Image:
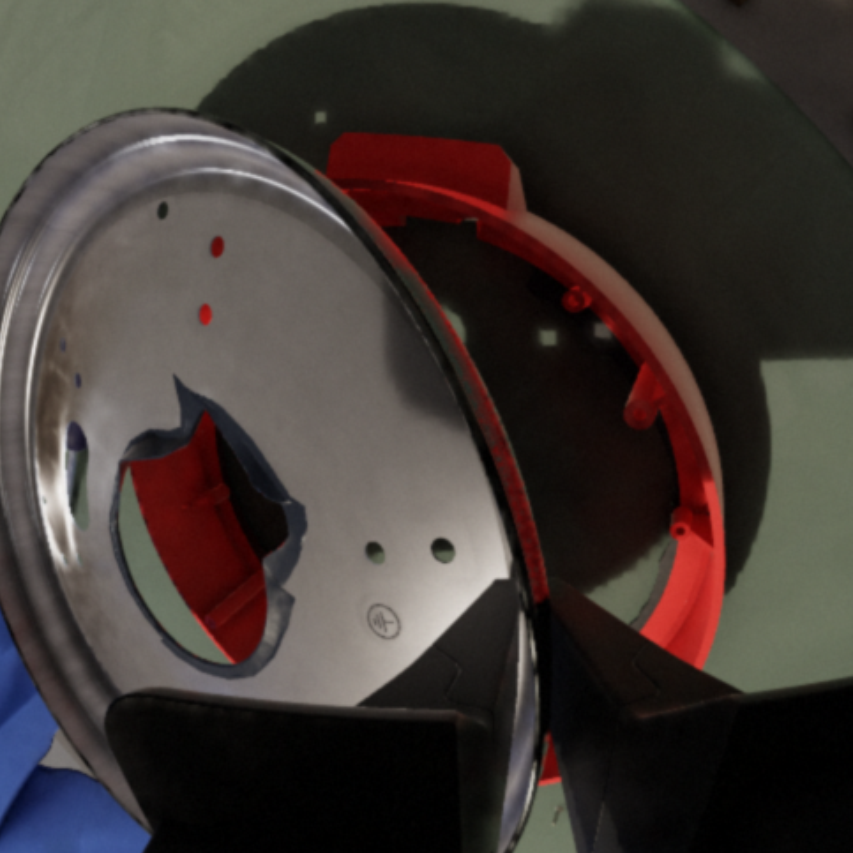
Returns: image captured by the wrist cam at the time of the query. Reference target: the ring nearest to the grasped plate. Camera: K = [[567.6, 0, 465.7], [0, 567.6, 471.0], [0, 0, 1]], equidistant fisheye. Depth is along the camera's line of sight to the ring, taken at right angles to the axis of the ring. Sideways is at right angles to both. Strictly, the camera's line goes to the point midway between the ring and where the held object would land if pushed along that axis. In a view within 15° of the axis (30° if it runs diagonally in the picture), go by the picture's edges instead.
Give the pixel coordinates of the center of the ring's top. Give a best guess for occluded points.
(345, 573)
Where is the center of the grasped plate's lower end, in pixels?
(220, 575)
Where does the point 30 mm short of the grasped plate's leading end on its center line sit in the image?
(140, 614)
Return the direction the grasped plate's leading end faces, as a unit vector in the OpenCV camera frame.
[0.41, -0.22, 0.89]
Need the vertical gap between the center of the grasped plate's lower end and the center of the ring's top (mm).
33.3 mm
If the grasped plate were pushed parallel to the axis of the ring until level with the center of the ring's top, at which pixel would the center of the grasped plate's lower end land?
(288, 522)
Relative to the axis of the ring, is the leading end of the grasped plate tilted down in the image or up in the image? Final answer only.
Down
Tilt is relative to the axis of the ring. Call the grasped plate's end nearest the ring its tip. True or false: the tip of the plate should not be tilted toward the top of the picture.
False
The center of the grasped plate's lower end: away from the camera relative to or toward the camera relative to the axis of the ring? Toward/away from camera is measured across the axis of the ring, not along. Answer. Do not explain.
Away
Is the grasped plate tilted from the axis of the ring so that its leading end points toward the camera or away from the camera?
Away
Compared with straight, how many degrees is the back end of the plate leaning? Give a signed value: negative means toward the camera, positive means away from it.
-6°
